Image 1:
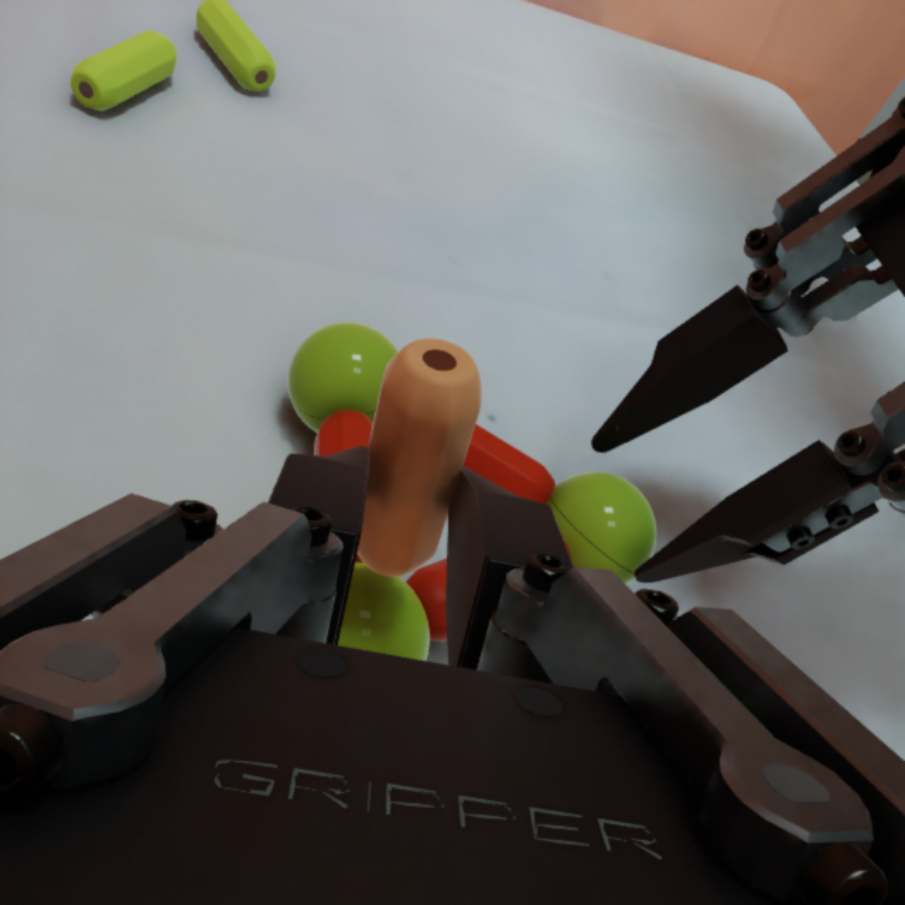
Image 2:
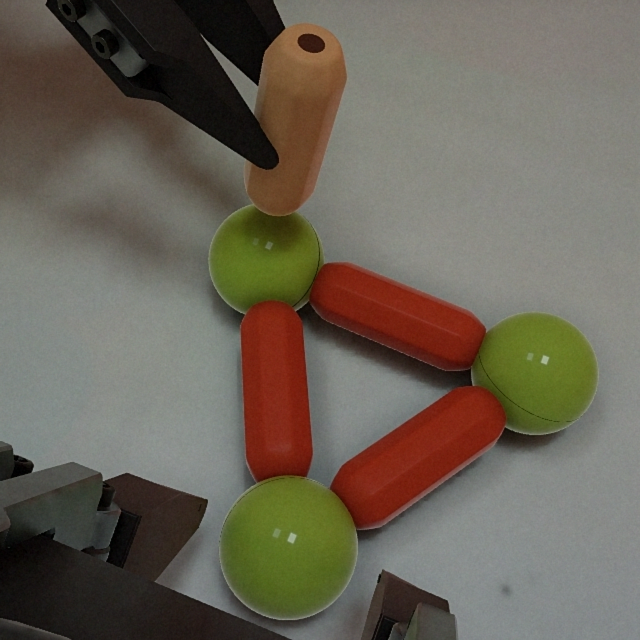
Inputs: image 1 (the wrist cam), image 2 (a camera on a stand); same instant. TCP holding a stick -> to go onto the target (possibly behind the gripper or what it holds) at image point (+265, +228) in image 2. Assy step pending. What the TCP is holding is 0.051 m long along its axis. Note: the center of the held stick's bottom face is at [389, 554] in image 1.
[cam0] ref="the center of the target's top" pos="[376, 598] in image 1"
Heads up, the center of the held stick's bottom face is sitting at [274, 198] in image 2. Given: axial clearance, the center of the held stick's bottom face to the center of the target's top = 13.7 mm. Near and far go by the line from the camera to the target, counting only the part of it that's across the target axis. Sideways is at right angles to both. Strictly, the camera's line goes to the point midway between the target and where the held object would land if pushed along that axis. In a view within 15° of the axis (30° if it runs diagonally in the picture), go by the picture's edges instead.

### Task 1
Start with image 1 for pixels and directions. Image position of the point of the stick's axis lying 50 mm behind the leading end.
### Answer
[439, 362]
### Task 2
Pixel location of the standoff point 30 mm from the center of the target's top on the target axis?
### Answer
[421, 518]
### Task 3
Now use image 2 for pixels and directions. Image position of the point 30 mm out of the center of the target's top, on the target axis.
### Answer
[263, 158]
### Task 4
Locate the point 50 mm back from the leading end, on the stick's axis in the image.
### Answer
[310, 44]
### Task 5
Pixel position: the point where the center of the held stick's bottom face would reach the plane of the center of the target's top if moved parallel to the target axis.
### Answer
[275, 227]
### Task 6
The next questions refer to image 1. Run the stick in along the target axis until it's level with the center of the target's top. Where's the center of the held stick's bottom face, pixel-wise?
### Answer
[370, 589]
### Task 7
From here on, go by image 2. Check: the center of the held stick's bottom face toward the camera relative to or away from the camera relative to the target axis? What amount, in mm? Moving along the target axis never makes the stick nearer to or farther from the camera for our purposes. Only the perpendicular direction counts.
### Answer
0 mm
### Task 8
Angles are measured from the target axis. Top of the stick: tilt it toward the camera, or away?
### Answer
Toward
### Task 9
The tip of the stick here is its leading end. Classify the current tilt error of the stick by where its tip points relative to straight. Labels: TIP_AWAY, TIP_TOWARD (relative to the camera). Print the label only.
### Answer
TIP_TOWARD
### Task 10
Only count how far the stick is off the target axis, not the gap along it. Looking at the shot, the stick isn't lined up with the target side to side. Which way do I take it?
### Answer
Left
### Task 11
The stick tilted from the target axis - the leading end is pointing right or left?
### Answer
left
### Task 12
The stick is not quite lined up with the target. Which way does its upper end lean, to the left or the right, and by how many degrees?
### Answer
To the right, 9°
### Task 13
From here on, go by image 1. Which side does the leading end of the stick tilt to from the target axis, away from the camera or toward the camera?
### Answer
toward
